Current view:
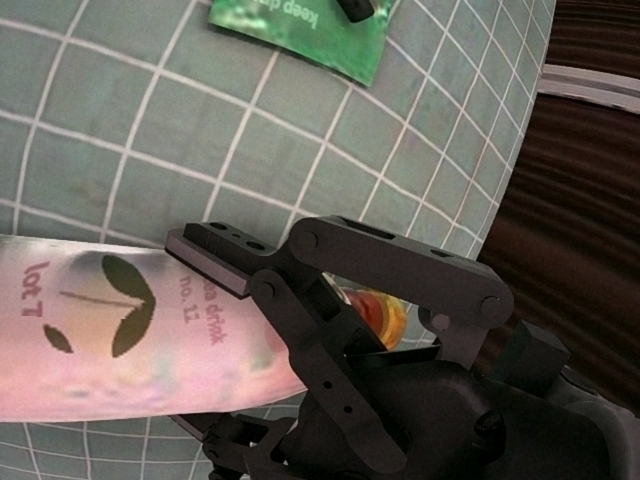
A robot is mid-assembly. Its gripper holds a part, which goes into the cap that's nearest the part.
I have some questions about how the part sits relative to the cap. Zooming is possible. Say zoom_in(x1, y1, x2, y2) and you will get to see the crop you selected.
zoom_in(200, 120, 470, 390)
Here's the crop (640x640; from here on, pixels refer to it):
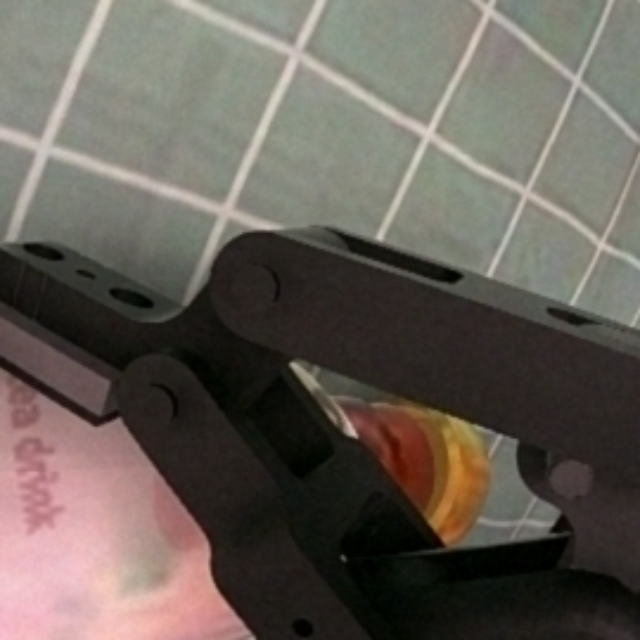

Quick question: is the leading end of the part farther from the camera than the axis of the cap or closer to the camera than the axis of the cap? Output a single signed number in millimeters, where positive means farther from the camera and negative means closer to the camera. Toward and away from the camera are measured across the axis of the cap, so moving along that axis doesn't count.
0
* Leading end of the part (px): (379, 470)
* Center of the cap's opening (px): (393, 473)
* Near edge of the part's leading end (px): (436, 481)
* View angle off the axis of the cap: 41°
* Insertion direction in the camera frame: [0.74, 0.31, 0.60]
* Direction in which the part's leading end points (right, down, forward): [0.71, 0.10, 0.69]
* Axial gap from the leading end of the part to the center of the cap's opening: 6 mm
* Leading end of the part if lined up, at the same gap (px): (378, 470)
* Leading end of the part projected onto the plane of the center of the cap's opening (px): (394, 473)
